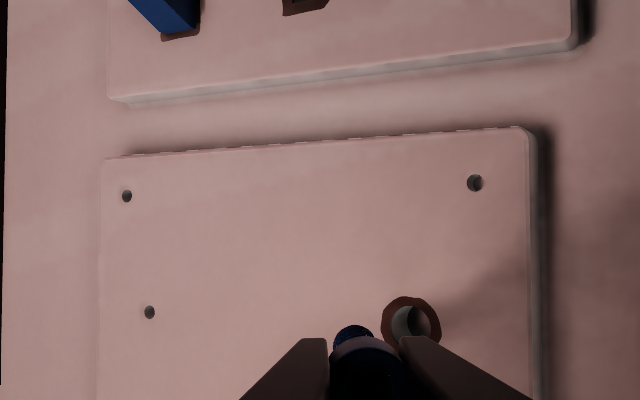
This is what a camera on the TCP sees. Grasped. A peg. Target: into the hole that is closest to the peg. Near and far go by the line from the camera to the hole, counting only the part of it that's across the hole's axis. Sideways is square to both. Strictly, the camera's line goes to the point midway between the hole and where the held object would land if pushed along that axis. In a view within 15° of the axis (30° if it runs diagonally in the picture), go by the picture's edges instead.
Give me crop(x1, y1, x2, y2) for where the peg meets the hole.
crop(120, 80, 440, 400)
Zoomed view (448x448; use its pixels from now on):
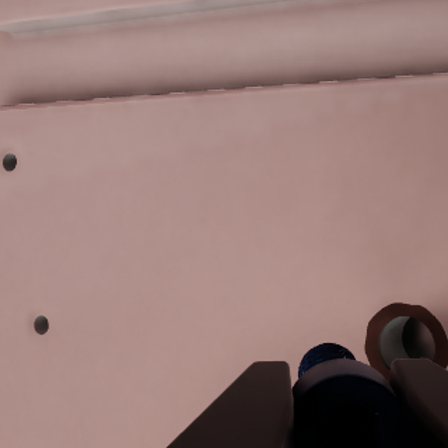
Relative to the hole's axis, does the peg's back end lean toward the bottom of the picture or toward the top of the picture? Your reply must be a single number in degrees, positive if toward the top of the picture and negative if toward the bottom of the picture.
-14
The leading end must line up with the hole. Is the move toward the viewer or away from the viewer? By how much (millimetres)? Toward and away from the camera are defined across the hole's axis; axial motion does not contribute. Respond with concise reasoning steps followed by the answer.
Leading end at (328, 372), hole at (406, 347)
Gap along the axis ≈ 16.0 mm
Pushed straight in, it lands at (375, 356)
Its miss has a component of 32.4 px away from the viewer
Scale that way ≈ 6.34 px/mm
Offset = 32.4 / 6.34 = 5.1 mm
Final answer: Toward, 5.1 mm
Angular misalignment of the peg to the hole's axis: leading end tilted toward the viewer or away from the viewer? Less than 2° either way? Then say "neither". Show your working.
Leading end at (328, 372)
20 mm back along its center line: (341, 413)
If it were straight, that would be at (253, 397)
The difference has a component of 67.4 px toward the viewer
At about 7.77 px/mm, that's 67.4 / 7.77 = 8.7 mm
Its back end leans asin(8.7 / 20) = 26° that way, so its leading end points away from the viewer
Final answer: Away
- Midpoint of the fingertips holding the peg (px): (328, 406)
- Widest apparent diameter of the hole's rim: 63 px
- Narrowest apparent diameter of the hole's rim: 56 px
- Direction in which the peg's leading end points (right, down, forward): [-0.02, -0.02, 1.00]
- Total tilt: 30°
